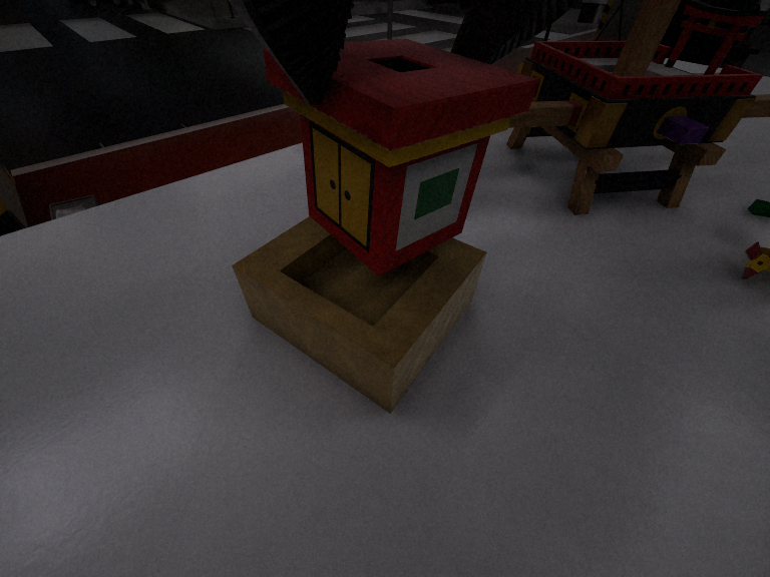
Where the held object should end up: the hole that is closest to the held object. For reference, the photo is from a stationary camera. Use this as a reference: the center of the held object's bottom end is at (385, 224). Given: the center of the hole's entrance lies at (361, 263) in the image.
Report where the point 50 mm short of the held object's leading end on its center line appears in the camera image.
(396, 117)
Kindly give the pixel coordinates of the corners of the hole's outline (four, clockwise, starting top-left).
(278, 271), (353, 217), (439, 256), (372, 326)
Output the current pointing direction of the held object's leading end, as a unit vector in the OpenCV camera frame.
[-0.08, 0.70, 0.71]
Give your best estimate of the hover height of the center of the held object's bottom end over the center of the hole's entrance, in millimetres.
13.4 mm
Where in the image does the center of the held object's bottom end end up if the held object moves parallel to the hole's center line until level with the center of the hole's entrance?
(384, 246)
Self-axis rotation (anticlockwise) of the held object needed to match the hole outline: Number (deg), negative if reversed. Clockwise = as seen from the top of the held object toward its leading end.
14
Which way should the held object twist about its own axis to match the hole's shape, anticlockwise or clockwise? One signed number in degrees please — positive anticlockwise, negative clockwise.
14
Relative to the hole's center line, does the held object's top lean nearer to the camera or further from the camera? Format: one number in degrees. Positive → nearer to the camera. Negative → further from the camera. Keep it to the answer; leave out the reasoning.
-1
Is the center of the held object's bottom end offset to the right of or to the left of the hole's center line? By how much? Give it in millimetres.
right, 11.7 mm
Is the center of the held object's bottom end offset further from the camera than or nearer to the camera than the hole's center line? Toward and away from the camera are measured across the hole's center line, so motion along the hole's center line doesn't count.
further
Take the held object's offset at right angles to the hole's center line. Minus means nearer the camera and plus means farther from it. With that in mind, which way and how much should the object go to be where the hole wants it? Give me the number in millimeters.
-13.7 mm
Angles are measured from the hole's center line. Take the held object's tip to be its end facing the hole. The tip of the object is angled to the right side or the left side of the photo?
It is angled to the left side.
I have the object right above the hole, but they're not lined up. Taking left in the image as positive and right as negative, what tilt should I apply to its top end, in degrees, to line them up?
3°
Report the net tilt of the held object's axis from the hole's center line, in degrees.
3°
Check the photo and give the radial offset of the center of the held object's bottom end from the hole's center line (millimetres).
18.0 mm
